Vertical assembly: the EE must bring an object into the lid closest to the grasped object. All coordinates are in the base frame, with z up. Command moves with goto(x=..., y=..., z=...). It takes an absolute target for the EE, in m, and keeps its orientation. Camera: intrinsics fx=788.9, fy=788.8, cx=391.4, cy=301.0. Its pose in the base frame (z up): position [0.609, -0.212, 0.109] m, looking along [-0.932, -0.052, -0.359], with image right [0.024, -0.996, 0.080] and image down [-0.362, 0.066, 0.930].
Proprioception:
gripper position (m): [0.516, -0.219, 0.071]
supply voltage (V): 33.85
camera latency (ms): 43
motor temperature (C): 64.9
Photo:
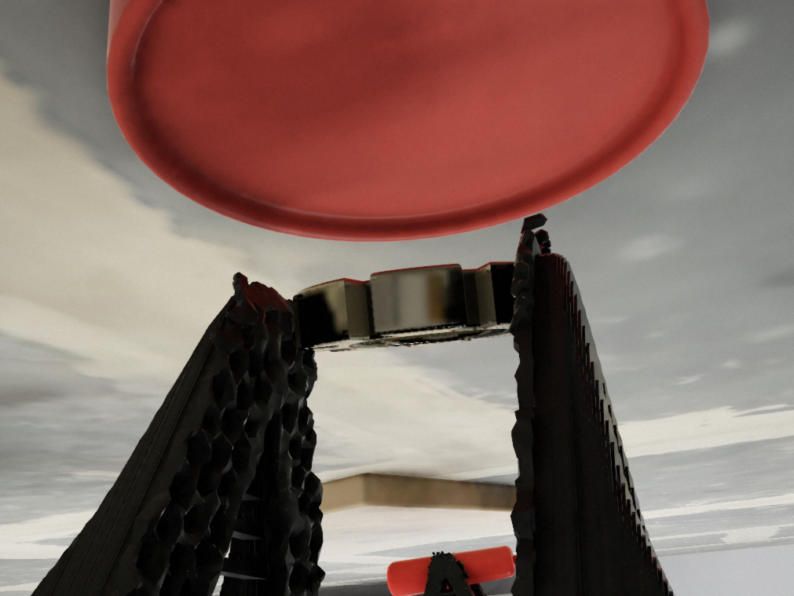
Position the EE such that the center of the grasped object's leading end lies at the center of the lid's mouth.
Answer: goto(x=0.510, y=-0.220, z=0.040)
